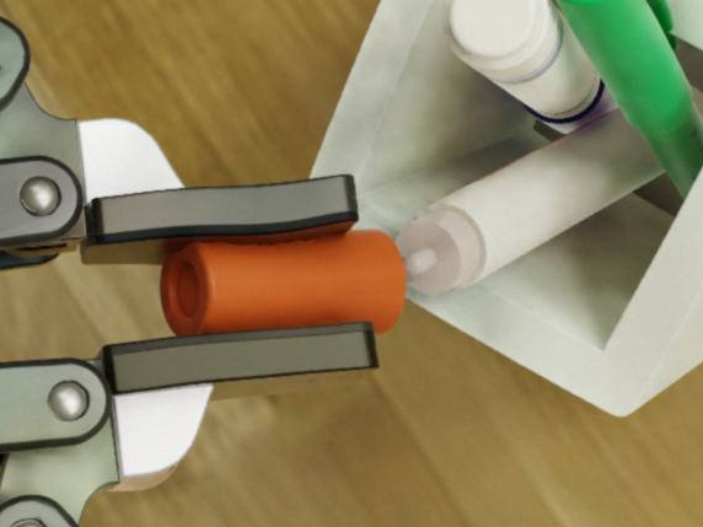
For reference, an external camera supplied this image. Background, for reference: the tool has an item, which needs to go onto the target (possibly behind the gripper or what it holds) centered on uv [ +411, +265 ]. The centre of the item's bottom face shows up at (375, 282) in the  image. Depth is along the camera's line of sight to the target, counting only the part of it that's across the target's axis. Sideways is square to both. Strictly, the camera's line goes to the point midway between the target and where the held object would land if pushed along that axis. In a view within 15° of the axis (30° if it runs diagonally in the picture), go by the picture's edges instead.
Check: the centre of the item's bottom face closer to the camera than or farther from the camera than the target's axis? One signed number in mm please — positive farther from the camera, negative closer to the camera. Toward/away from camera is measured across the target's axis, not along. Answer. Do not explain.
0.2
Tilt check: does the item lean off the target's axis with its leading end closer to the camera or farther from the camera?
closer
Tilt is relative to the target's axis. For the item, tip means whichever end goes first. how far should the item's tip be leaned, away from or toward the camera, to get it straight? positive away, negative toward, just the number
+25°
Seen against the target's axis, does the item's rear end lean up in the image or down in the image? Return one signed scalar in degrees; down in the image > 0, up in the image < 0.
-18
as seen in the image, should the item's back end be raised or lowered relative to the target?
it should be lowered.
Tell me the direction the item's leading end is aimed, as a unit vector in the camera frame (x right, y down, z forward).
[0.82, -0.03, 0.57]
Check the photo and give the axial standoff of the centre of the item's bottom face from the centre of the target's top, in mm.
12.3 mm
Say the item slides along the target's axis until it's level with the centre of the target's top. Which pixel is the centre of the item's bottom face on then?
(410, 266)
